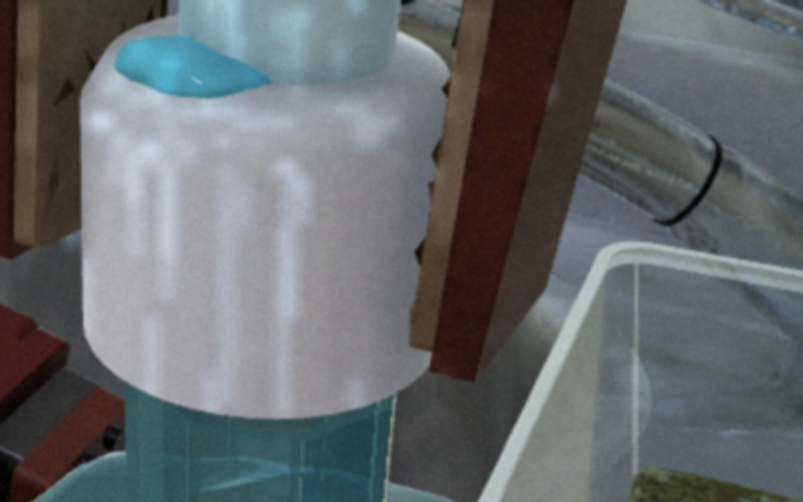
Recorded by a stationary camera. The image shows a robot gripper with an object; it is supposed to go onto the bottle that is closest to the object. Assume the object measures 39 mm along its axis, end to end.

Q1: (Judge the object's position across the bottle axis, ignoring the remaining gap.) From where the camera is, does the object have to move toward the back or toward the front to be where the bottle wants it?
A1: back
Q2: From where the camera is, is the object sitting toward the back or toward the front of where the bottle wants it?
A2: front
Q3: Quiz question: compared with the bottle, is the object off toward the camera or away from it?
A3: Toward it
